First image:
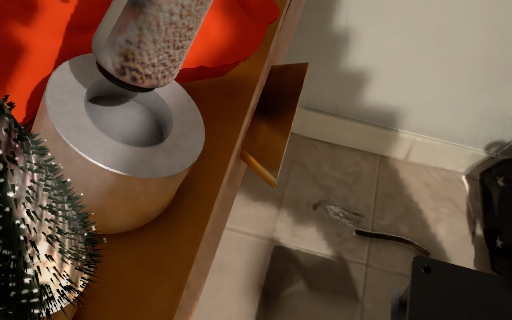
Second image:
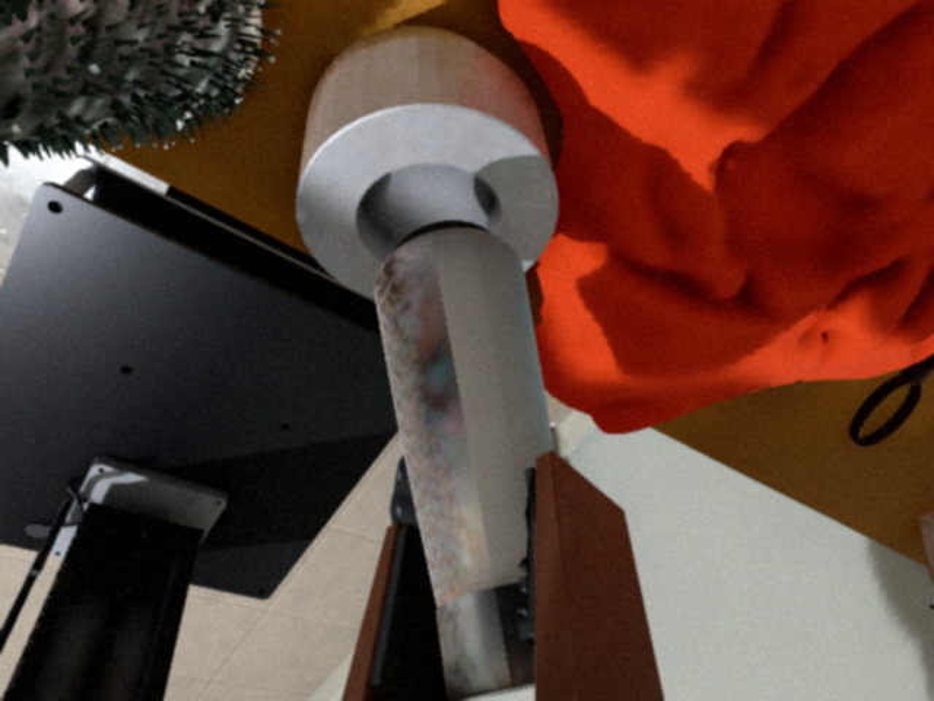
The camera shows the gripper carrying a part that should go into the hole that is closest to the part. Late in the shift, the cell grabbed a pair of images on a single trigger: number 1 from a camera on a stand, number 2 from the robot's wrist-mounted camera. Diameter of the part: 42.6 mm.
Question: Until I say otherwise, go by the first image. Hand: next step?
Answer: Swing the part's rear end 7 degrees nearer to the camera, pivoting on its leading end. Move the part 9.4 mm to the right. Then guide it straight in.
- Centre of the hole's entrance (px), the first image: [130, 110]
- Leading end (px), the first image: [127, 71]
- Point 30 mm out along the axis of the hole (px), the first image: [150, 70]
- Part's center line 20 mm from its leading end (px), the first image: [143, 39]
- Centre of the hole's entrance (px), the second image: [429, 224]
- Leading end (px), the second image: [444, 258]
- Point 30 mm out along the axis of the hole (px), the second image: [433, 293]
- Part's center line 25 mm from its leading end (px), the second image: [457, 329]
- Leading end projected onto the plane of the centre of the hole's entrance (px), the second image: [440, 202]
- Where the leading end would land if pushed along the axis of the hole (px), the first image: [112, 104]
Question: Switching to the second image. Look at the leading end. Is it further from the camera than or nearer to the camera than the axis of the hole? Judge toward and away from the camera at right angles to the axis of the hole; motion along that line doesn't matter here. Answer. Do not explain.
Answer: Nearer
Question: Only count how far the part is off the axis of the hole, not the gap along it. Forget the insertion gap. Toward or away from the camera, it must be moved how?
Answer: Away from the camera
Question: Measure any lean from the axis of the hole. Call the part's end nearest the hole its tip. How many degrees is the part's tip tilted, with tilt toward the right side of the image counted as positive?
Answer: -5°
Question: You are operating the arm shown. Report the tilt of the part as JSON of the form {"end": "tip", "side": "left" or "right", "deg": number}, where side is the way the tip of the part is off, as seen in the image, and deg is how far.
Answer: {"end": "tip", "side": "left", "deg": 5}
